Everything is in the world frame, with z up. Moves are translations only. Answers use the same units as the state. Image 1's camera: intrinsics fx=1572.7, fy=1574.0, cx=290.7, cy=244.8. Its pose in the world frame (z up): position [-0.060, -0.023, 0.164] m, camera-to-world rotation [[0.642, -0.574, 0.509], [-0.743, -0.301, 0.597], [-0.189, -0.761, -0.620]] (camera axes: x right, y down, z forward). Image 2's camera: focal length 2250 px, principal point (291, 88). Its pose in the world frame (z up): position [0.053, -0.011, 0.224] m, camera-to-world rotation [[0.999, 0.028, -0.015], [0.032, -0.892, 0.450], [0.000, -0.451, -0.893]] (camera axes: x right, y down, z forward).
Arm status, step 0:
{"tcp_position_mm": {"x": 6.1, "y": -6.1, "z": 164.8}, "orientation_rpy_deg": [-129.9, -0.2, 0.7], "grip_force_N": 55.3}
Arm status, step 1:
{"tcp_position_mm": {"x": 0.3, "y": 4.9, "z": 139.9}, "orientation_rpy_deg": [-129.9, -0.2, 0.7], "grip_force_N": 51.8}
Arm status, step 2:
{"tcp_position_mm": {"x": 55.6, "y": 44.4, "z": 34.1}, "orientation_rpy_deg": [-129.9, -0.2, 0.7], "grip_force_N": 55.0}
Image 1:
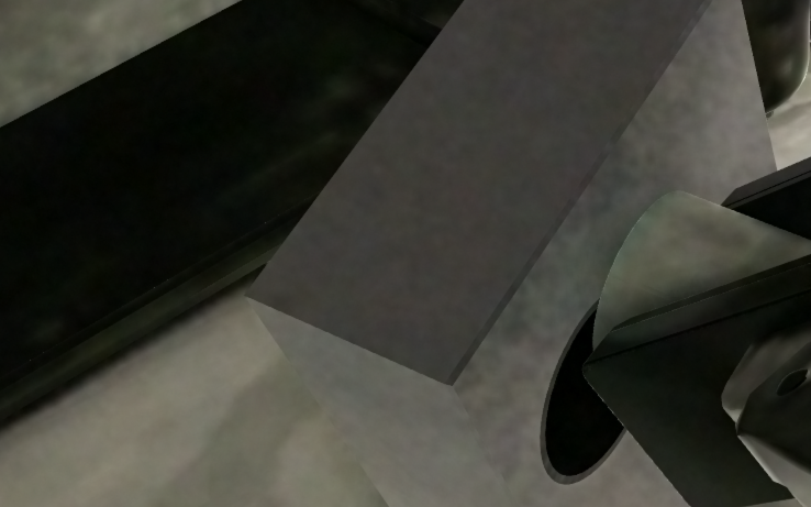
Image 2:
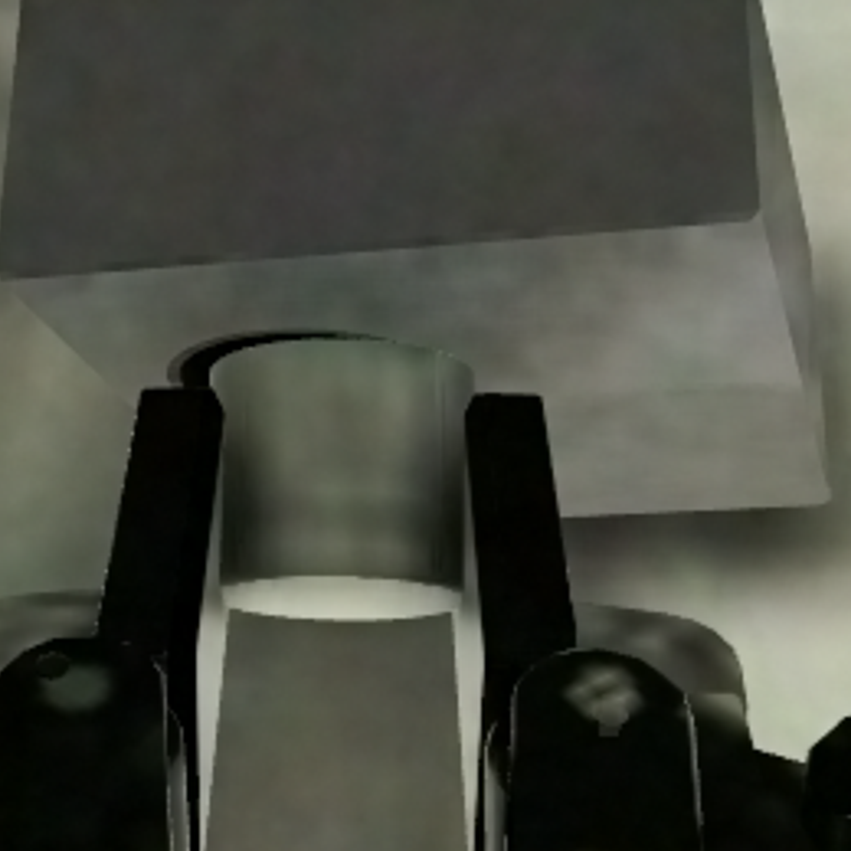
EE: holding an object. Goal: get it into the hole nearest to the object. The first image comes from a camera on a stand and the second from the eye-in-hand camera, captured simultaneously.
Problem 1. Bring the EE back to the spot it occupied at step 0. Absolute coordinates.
{"x": 6.1, "y": -6.1, "z": 164.8}

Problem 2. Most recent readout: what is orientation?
[-129.9, -0.2, 0.7]
